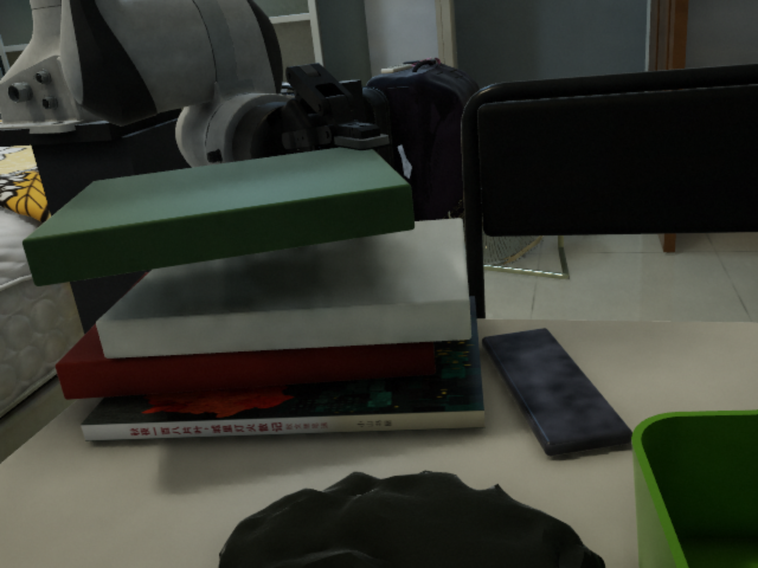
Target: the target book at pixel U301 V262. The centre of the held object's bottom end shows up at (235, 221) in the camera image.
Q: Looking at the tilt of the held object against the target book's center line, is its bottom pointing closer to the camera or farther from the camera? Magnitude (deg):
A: Closer, 2 deg
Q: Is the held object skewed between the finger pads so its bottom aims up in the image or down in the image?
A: Down
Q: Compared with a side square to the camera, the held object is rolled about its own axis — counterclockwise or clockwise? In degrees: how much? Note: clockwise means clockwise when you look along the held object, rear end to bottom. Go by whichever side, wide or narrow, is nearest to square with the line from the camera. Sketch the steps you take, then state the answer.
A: Across its bottom, its midline runs from (73, 245) to (390, 199)
Square to the camera, that would run from (70, 248) to (388, 197)
So it's rolled about 4° clockwise
Answer: Clockwise, 4 deg
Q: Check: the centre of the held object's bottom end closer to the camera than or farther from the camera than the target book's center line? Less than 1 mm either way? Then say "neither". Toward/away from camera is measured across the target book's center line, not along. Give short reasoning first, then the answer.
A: Bottom at (235, 221), target book at (301, 262)
Gap along the axis ≈ 35.7 mm
Pushed straight on, it lands at (246, 280)
Its miss has a component of 8.4 px closer to the camera
Scale that way ≈ 0.55 px/mm
Offset = 8.4 / 0.55 = 15.3 mm
Answer: Closer
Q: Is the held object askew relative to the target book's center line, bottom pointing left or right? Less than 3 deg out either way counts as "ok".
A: ok
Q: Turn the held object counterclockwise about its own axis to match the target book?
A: No
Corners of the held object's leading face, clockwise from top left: (101, 215), (372, 177), (415, 230), (34, 288)
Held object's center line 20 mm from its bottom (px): (229, 187)
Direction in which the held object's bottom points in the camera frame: [0.11, 0.93, 0.34]
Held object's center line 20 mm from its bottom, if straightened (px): (229, 187)
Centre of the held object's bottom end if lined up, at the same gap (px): (293, 206)
